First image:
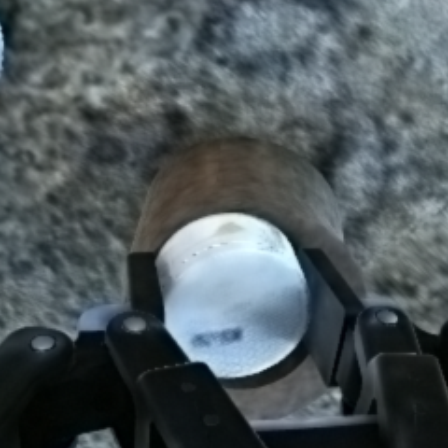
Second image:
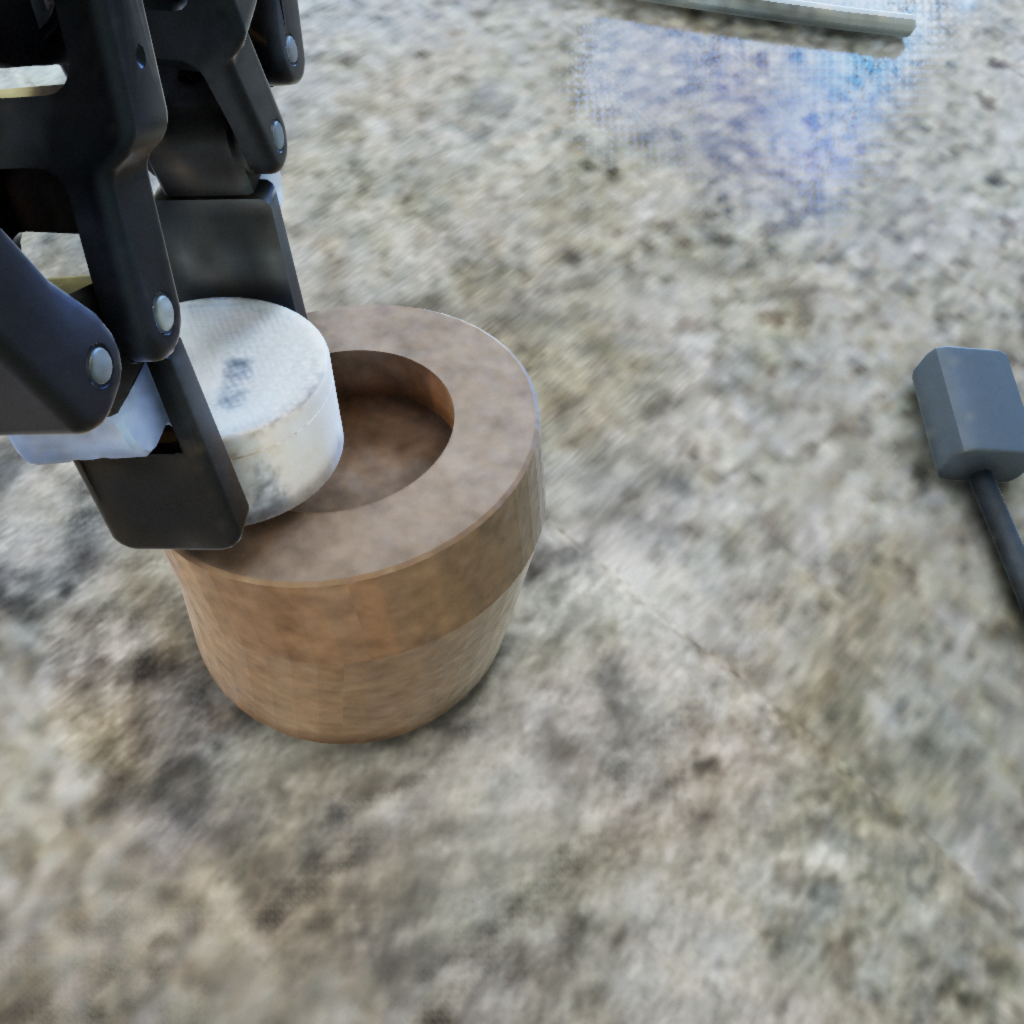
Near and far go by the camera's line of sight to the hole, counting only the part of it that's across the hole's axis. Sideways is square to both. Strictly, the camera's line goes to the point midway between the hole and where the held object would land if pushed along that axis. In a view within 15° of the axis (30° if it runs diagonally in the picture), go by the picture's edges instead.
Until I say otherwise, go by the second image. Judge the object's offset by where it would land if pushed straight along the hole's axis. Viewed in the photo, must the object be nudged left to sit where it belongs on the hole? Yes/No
No
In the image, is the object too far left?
Yes
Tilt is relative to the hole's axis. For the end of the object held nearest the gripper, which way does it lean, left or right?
right
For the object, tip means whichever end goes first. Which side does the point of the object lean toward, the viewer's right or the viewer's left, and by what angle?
The viewer's left, 6.2°
